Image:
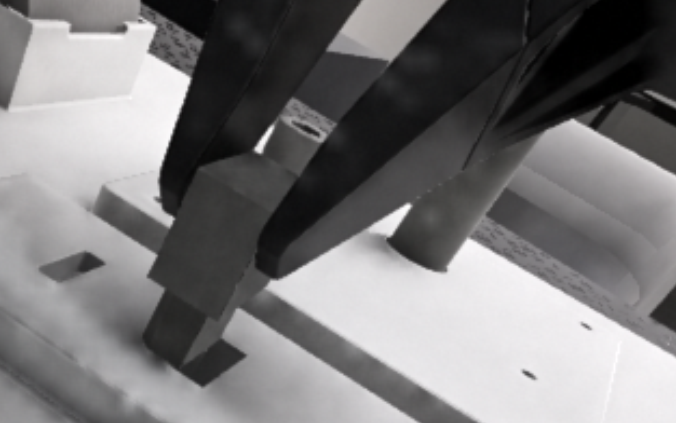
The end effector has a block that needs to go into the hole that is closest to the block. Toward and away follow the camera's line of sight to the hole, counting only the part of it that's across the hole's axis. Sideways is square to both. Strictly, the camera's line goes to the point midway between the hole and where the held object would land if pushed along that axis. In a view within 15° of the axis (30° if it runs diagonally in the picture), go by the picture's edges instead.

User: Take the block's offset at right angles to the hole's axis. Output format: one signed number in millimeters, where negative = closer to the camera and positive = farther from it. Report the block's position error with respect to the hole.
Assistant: -3
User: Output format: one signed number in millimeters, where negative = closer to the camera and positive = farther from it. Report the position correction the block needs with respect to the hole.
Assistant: 3
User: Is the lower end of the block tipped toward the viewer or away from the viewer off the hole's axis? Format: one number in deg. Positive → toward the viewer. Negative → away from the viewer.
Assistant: -1
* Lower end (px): (179, 339)
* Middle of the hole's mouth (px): (200, 353)
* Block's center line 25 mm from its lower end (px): (259, 188)
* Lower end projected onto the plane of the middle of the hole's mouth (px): (175, 348)
